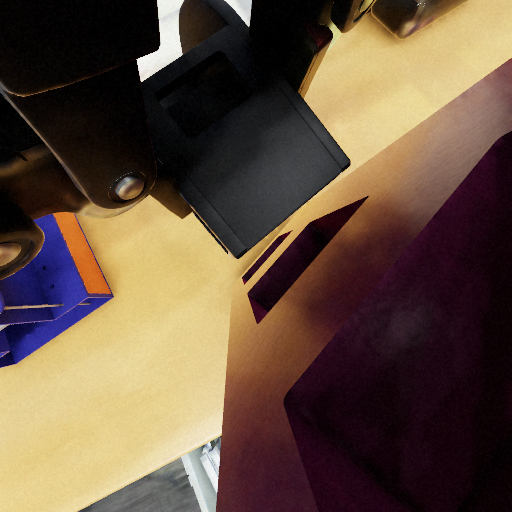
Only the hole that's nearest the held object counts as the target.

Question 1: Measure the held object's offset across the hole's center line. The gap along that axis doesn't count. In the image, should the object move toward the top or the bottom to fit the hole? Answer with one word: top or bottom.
bottom
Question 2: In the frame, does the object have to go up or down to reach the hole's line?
It has to go down in the frame.
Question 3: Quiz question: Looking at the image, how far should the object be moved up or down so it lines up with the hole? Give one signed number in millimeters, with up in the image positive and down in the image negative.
-6 mm
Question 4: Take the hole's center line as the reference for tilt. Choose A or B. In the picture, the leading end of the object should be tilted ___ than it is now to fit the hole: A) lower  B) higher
B
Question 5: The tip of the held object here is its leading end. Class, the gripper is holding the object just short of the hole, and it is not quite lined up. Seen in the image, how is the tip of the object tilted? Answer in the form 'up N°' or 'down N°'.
down 8°
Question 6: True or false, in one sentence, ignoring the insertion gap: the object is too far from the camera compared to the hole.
True, it is too far from the camera.
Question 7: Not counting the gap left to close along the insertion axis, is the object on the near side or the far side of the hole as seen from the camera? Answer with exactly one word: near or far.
far
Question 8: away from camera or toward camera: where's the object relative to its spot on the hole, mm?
away from camera, 5 mm
